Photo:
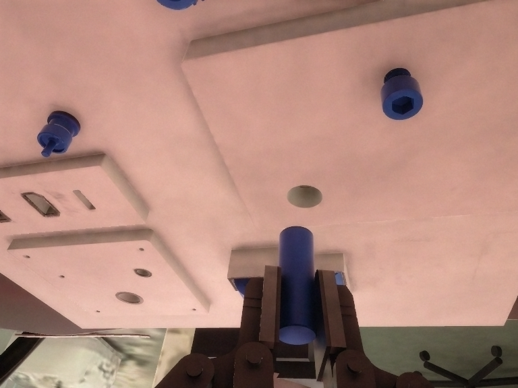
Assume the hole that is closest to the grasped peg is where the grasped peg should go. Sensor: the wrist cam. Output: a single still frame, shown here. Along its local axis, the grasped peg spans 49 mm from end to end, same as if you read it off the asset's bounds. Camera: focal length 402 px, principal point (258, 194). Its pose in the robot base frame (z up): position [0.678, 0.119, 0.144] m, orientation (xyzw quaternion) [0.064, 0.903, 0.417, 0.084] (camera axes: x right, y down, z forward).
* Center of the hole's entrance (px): (304, 197)
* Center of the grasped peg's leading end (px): (296, 236)
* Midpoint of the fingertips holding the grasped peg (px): (296, 295)
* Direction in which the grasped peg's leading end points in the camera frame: [0.07, -0.69, 0.72]
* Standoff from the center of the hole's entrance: 18.0 mm
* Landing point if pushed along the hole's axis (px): (297, 206)
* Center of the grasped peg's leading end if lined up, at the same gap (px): (303, 227)
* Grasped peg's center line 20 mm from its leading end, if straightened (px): (294, 274)

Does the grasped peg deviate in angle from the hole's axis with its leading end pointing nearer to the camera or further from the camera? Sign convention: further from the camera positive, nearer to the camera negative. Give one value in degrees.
6.4

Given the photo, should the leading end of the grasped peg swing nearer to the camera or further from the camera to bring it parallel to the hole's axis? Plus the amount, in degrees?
6.4° nearer

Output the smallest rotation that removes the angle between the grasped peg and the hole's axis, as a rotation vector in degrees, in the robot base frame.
[-6, 3, 0]

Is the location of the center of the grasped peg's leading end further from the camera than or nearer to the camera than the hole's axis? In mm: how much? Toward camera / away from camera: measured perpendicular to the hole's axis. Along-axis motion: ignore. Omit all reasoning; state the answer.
7.5 mm further

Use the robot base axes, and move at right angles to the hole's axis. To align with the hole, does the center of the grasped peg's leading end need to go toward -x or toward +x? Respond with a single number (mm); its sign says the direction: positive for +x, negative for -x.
-4.1

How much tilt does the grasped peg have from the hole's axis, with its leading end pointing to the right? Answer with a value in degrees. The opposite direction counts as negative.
-1.9

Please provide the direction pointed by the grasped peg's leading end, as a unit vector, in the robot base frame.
[0.05, 0.11, -0.99]
